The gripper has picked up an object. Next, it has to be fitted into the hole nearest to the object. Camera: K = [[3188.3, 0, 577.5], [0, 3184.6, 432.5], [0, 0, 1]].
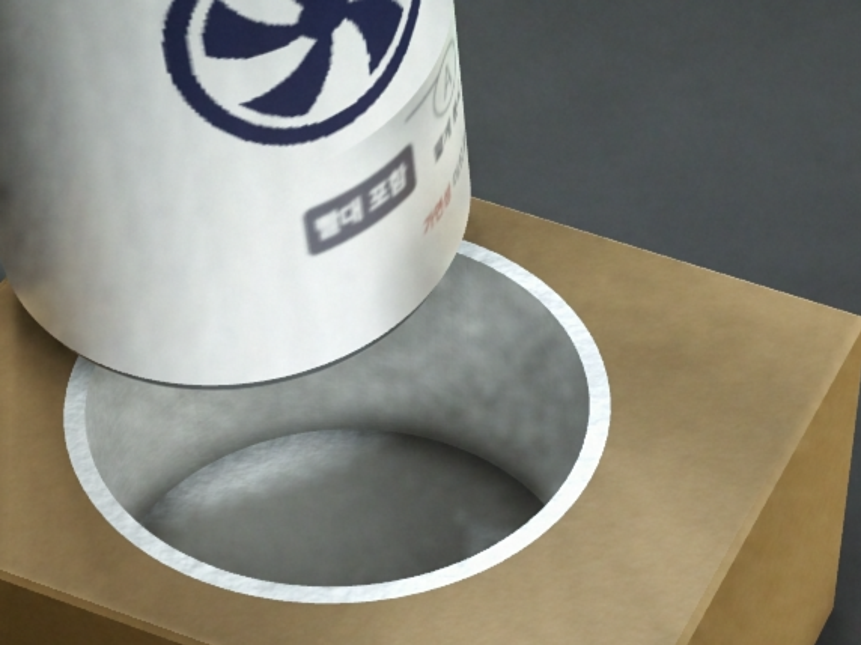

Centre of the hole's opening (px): [338, 400]
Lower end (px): [236, 217]
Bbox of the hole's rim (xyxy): [84, 234, 588, 586]
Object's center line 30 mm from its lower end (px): [207, 50]
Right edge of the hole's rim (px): [588, 386]
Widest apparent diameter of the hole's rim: 504 px
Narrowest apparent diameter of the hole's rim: 352 px
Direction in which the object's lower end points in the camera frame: [0.04, 0.62, 0.78]
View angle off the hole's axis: 46°
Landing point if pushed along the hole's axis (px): [240, 269]
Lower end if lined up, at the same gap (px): [336, 348]
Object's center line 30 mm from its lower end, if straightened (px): [223, 31]

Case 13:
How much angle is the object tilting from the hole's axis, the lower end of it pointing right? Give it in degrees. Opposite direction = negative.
4

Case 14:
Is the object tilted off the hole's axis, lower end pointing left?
No

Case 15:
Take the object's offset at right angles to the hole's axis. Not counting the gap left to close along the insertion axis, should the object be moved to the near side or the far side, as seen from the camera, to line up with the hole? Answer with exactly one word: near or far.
near

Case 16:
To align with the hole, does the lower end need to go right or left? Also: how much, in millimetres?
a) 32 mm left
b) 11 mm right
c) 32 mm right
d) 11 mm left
b

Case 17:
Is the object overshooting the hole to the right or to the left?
left

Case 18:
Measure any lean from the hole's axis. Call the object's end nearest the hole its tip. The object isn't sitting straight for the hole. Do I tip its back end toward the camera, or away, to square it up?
Away
